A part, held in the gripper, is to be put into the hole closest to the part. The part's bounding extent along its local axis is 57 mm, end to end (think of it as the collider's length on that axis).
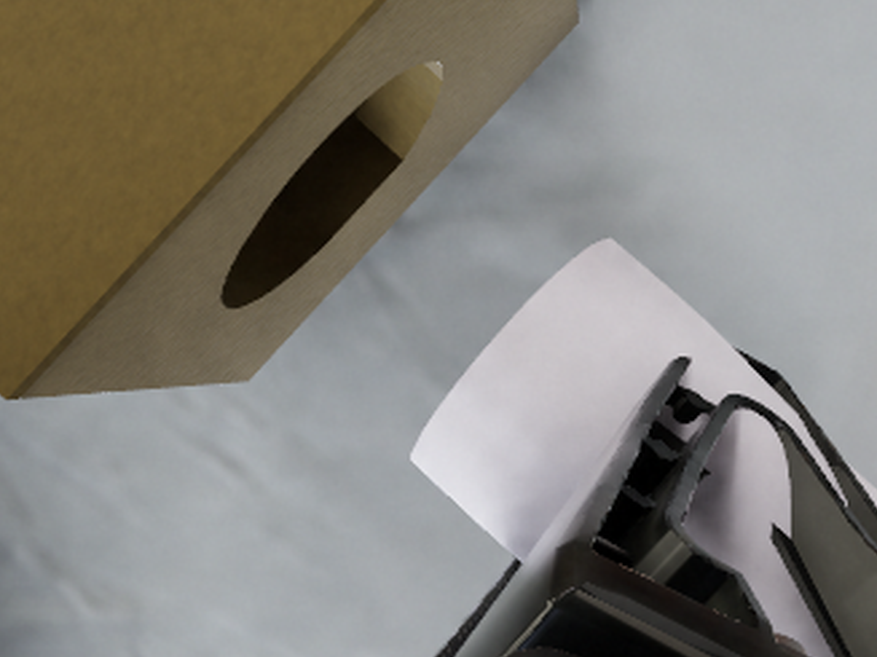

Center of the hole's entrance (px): (334, 188)
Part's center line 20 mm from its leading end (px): (638, 466)
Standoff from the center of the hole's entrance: 27.8 mm
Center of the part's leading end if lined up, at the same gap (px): (511, 351)
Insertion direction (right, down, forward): [-0.74, -0.68, 0.00]

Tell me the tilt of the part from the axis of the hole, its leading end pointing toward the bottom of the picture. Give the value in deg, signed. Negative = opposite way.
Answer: 0

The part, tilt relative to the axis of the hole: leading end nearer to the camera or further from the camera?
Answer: Further
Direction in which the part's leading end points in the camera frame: [-0.74, -0.67, 0.08]
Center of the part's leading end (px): (513, 351)
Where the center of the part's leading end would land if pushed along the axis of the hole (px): (339, 191)
